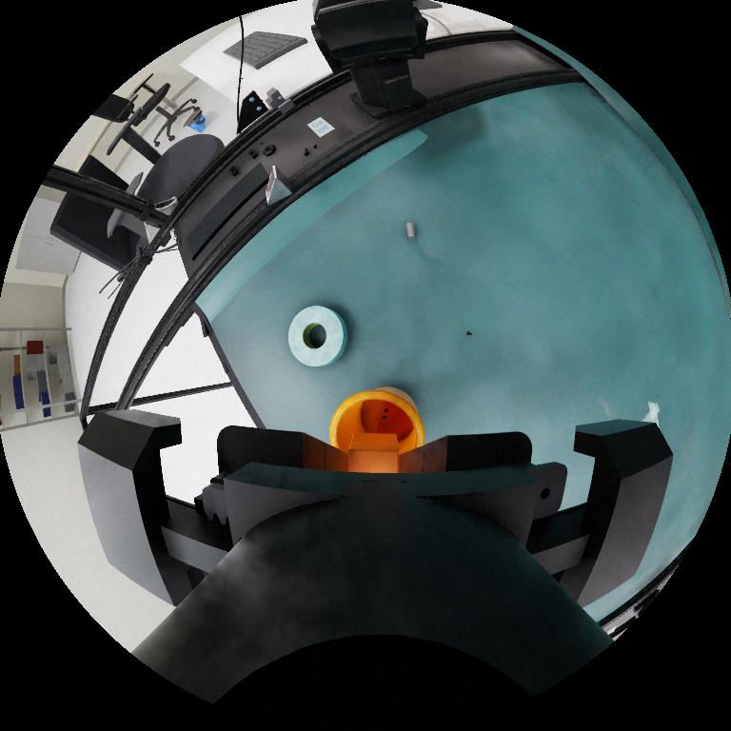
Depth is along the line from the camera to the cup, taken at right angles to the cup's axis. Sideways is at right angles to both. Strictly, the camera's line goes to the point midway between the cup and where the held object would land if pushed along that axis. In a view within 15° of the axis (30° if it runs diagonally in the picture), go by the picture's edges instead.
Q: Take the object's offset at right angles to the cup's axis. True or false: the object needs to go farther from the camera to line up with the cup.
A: False
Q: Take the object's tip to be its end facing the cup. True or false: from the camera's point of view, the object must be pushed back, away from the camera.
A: False
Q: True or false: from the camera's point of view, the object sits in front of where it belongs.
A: False
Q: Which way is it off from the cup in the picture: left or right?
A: Right
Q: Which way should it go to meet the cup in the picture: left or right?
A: Left
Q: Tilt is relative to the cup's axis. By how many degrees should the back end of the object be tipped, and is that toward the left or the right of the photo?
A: 9°, toward the left.
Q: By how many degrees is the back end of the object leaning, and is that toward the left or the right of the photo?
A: 9°, toward the right.
